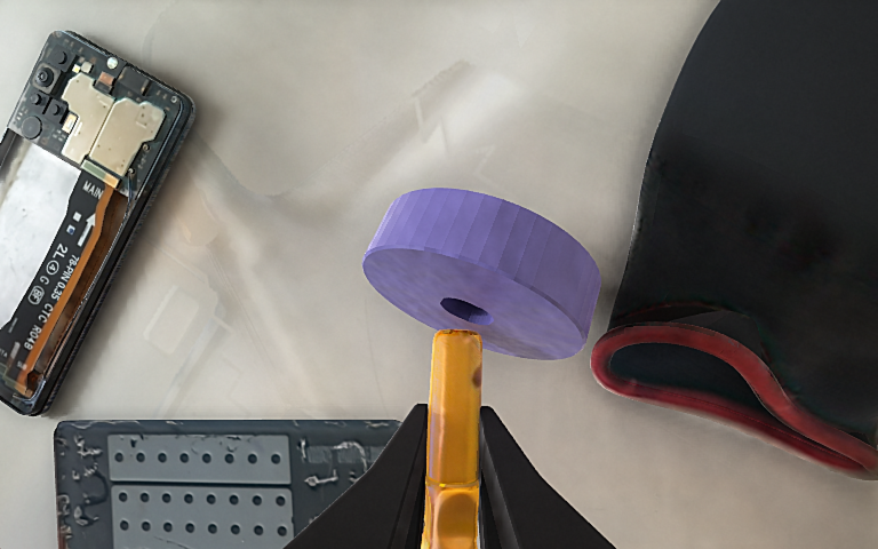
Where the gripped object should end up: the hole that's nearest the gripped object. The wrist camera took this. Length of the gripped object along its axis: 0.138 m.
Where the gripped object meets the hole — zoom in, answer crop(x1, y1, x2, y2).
crop(340, 289, 600, 549)
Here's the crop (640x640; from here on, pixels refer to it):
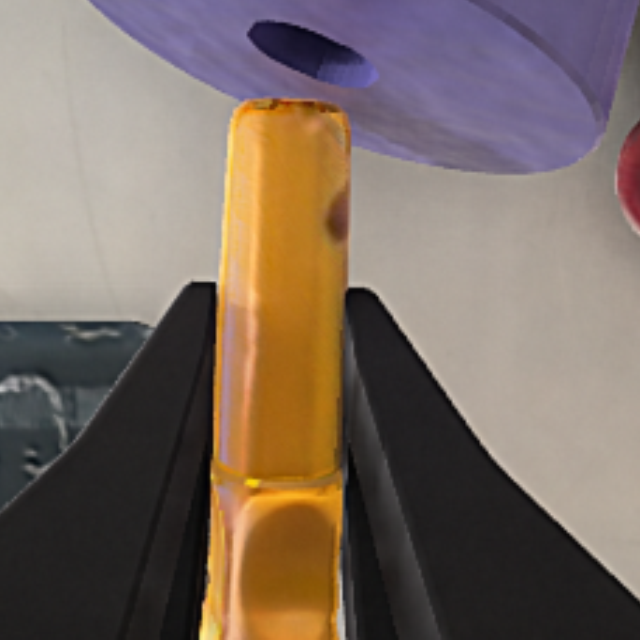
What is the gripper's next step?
Swing the gripped object's back end 19° to the left and 14° nearer to the camera, pivoting on its leading end. Shift the gripped object 8.5 mm nearer to the camera. Then push it straight in.
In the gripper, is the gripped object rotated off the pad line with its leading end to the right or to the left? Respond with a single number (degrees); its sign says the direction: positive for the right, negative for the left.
1
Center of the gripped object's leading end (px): (290, 99)
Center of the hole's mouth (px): (311, 55)
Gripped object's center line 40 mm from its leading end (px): (274, 513)
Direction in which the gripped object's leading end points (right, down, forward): [0.05, -0.99, 0.16]
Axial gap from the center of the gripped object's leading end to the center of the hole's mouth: 2.5 mm
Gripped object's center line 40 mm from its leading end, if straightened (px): (133, 502)
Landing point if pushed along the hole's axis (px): (299, 78)
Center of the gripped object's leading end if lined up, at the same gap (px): (302, 78)
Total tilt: 23°
